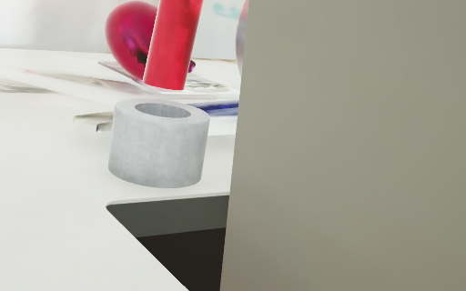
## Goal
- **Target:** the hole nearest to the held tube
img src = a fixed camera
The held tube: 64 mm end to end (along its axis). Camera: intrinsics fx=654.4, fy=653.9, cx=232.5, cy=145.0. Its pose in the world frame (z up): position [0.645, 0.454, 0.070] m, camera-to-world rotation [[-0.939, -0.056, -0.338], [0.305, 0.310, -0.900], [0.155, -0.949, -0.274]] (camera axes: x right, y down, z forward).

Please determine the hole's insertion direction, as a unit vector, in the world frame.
[0.00, 0.00, -1.00]
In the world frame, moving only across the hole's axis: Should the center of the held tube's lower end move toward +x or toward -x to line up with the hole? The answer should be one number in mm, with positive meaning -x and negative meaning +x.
0.3
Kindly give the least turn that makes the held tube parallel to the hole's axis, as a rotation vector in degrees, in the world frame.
[-2, 8, 0]
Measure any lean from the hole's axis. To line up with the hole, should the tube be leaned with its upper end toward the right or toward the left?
Its upper end should be leaned toward the left.
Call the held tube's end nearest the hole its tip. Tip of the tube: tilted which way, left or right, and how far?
7.2° to the left
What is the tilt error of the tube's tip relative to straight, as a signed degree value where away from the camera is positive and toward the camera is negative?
-4.0°
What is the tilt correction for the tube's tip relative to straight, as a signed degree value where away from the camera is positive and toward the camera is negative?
+4.0°
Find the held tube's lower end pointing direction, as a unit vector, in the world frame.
[0.14, 0.04, -0.99]
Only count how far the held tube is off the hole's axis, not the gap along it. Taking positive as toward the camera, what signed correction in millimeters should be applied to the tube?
+2.9 mm
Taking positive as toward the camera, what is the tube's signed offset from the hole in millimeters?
-2.9 mm
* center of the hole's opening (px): (163, 110)
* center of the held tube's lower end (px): (162, 87)
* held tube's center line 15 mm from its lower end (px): (174, 41)
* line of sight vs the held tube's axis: 82.3°
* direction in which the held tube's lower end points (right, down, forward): [-0.27, 0.94, 0.19]
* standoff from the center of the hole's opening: 6.9 mm
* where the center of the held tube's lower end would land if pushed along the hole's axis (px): (160, 107)
